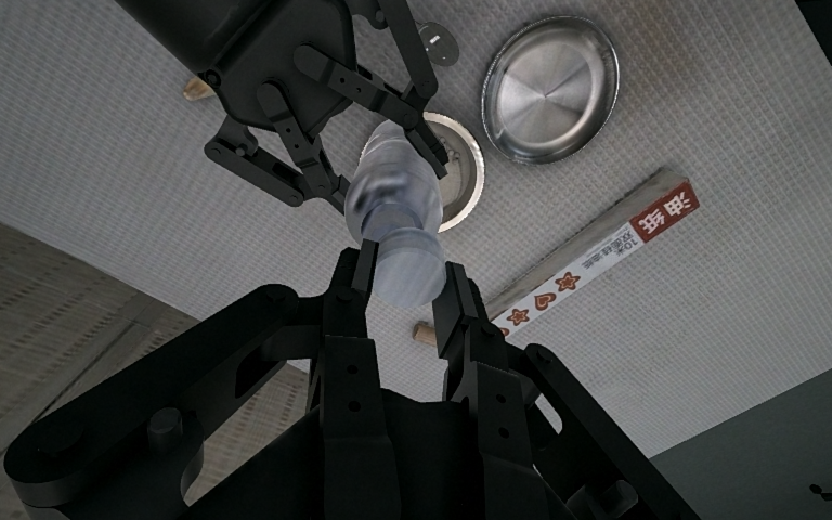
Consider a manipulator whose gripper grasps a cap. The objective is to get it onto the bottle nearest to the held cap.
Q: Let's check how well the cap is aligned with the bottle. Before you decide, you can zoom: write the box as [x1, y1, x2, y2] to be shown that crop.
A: [340, 170, 480, 310]
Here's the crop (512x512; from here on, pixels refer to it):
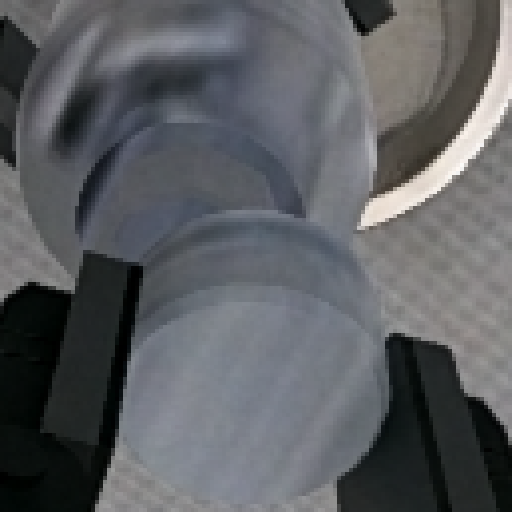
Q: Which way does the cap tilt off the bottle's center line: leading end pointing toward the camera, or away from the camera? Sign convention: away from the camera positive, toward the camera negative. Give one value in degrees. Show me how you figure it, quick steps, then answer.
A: If it were straight, the cap would be seen about 32° from end-on
It's seen about 36° from end-on
Its rear end leans 36 - 32 = 4° away from the camera, so its leading end points toward the camera
=> -4
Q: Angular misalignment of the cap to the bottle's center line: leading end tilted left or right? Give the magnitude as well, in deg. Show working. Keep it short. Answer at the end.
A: Leading end at (251, 321)
10 mm back along its center line: (249, 372)
If it were straight, that would be at (250, 367)
The difference has a component of 0.3 px left
At about 8.74 px/mm, that's 0.3 / 8.74 = 0.0 mm
Its rear end leans asin(0.0 / 10) = 0° that way
=> 0 degrees
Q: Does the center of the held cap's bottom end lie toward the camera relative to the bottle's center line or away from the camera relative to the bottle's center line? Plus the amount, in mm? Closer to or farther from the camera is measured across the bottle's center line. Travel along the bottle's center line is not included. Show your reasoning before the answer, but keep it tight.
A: Leading end at (251, 321), bottle at (186, 276)
Gap along the axis ≈ 11.2 mm
Pushed straight on, it lands at (251, 275)
Its miss has a component of 4.5 px toward the camera
Scale that way ≈ 6.77 px/mm
Offset = 4.5 / 6.77 = 0.7 mm
=> Toward, 0.7 mm
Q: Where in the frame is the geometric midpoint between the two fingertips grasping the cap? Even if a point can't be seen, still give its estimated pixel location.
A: (244, 394)
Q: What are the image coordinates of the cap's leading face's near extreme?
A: (259, 209)
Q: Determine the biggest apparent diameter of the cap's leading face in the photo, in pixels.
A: 259 px
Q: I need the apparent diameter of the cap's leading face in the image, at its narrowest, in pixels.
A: 209 px
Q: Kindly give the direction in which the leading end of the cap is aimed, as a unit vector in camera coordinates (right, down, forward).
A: [0.00, -0.59, 0.81]
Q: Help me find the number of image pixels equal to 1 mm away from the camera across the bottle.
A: 6.8
